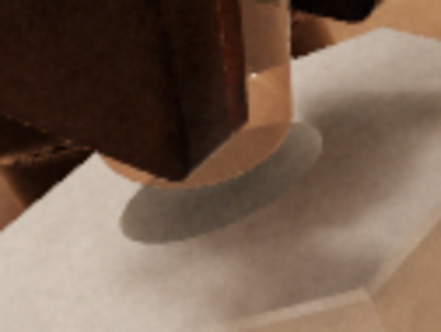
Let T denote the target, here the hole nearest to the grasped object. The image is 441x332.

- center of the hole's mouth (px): (217, 180)
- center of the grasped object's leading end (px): (191, 126)
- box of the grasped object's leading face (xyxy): [93, 67, 294, 193]
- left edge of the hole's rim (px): (117, 228)
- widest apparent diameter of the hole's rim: 220 px
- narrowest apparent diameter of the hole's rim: 83 px
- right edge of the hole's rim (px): (321, 131)
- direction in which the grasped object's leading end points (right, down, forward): [0.25, 0.73, 0.64]
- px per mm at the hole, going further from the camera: 4.1
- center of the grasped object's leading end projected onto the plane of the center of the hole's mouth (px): (217, 180)
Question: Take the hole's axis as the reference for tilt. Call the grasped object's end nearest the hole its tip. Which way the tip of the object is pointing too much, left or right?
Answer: It points too much to the left.
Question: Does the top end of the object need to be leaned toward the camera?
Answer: No
